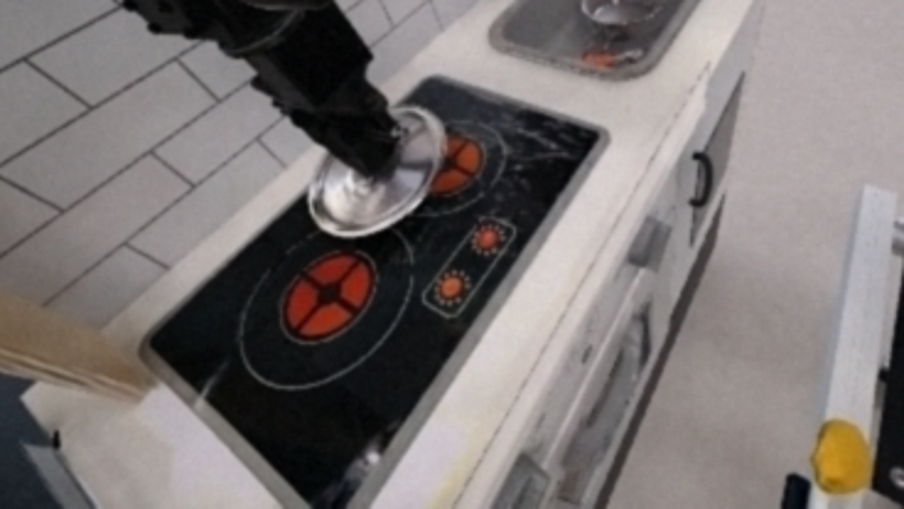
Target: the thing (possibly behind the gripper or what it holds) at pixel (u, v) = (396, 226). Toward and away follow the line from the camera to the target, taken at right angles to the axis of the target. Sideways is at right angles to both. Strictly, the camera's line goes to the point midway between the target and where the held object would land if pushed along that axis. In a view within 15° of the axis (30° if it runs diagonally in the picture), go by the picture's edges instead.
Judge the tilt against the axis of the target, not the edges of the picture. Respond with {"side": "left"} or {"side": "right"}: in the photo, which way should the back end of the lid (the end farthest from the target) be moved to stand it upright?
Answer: {"side": "right"}
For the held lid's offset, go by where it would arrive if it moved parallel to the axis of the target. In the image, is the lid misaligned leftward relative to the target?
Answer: No
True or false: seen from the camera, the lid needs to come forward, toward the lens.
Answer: True
